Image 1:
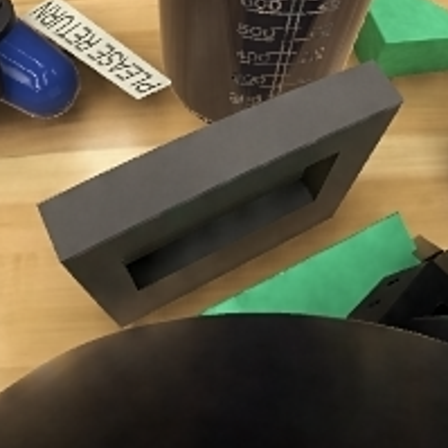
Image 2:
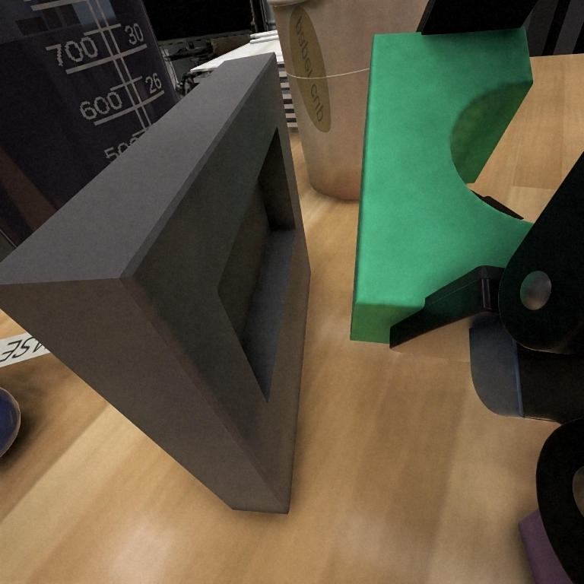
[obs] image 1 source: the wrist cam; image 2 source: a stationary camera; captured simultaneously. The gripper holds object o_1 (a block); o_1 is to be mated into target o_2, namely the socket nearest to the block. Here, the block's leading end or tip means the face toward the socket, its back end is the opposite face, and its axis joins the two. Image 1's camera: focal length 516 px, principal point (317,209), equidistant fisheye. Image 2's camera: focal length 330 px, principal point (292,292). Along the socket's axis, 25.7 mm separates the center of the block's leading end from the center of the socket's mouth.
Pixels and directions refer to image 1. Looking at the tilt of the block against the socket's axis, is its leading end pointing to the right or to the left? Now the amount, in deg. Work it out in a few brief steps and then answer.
Leading end at (293,271)
10 mm back along its center line: (307,299)
If it were straight, that would be at (309,297)
The difference has a component of 2.9 px to the left
At about 3.18 px/mm, that's 2.9 / 3.18 = 0.9 mm
Its back end leans asin(0.9 / 10) = 5° that way, so its leading end points to the right
Final answer: 5° right

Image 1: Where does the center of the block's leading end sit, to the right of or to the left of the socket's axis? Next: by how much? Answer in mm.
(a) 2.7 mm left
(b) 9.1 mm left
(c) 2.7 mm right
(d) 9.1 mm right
d

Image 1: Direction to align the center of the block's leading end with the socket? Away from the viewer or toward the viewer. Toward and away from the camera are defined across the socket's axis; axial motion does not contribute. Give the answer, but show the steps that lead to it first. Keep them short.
Image 1: leading end at (293,271), socket at (233,224)
Image 2: leading end at (360,195), socket at (273,246)
Let g be the gap along the axis, d the offset away from image 1's camera, and s the offset to the right in image 1
s ≈ 9.1 mm
In image 1 it looks 22.3 mm out along the axis: 0.96 g + 0.29 d - 0.01 s = 22.3
In image 2 it looks -12.1 mm across the axis (down is positive): 0.63 d - 0.78 s = -12.1
Solving: g = 25.7 mm, d = -7.9 mm
Final answer: away

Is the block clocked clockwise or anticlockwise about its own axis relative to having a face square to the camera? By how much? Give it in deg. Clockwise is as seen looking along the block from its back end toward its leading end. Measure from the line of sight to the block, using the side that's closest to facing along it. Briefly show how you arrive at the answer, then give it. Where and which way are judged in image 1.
Across its leading end, its midline runs from (196,319) to (396,217)
Square to the camera, that would run from (190,320) to (395,220)
So it's rolled about 9° anticlockwise
Final answer: 9° anticlockwise

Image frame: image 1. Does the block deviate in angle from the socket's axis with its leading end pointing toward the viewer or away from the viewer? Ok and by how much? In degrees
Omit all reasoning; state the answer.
4° toward

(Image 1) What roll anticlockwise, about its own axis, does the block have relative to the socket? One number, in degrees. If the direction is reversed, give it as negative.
25

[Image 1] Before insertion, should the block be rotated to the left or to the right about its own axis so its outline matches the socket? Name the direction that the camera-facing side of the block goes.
right
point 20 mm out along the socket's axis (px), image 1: (262,274)
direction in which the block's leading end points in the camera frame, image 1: [-0.45, -0.88, 0.17]
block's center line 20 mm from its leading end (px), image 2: (437,197)
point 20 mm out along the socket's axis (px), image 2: (341,241)
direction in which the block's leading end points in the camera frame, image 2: [-0.98, -0.07, 0.17]
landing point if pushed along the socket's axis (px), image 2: (269,204)
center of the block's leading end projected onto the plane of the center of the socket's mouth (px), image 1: (252,204)

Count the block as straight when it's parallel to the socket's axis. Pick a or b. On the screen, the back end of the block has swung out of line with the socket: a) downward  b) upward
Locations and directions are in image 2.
a
